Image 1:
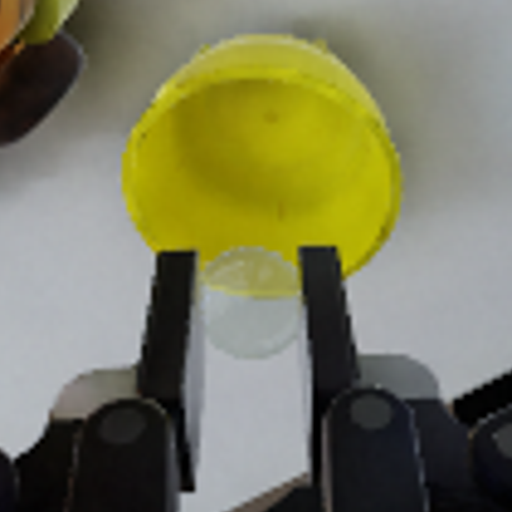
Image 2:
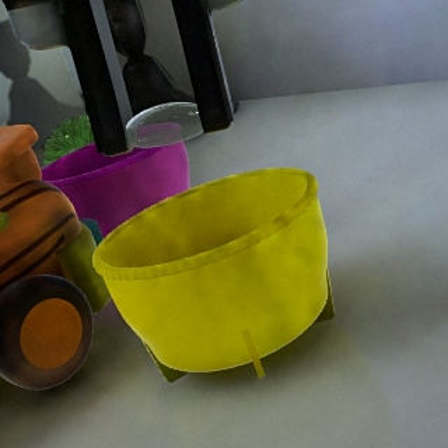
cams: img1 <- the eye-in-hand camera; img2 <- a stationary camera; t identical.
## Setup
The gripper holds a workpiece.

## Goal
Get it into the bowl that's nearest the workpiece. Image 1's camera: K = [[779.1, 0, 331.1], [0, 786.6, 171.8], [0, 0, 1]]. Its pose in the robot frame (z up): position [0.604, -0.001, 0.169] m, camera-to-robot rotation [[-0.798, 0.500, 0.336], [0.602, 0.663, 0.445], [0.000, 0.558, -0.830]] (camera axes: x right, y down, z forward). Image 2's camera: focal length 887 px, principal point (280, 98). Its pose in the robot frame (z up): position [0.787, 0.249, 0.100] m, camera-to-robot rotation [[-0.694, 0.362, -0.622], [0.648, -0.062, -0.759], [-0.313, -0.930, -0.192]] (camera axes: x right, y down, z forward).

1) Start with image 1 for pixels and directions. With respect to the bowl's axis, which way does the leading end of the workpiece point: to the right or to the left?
Left
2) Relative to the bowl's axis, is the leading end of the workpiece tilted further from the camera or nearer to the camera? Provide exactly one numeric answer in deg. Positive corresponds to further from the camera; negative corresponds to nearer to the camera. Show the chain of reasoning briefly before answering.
If it were straight, the workpiece would be seen about 43° from end-on
It's seen about 18° from end-on
Its rear end leans 43 - 18 = 25° nearer to the camera, so its leading end points further from the camera
So: 25
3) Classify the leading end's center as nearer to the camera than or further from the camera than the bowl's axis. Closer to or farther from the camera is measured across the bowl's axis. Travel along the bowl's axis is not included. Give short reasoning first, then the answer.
Image 1: leading end at (251, 299), bowl at (262, 196)
Image 2: leading end at (169, 137), bowl at (203, 214)
Let g be the gap along the axis, d the offset away from image 1's camera, and s the offset to the right in image 1
s ≈ 0.4 mm
In image 1 it looks 19.6 mm out along the axis: 0.59 g + 0.81 d = 19.6
In image 2 it looks 20.0 mm out along the axis: 0.96 g - 0.28 d - 0.07 s = 20.0
Solving: g = 23.0 mm, d = 7.4 mm
So: Further
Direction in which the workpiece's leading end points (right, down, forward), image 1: [-0.09, -0.16, 0.98]
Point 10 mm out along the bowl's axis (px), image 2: (190, 178)
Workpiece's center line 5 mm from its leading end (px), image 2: (165, 117)
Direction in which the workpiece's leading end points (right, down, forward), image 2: [0.24, 0.94, -0.24]
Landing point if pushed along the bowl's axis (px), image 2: (201, 224)
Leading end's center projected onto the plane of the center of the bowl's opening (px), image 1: (260, 224)
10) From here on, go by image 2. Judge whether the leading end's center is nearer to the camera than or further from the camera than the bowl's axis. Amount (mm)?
7.4 mm nearer
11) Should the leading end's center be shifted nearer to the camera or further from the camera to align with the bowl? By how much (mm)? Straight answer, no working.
7.4 mm further
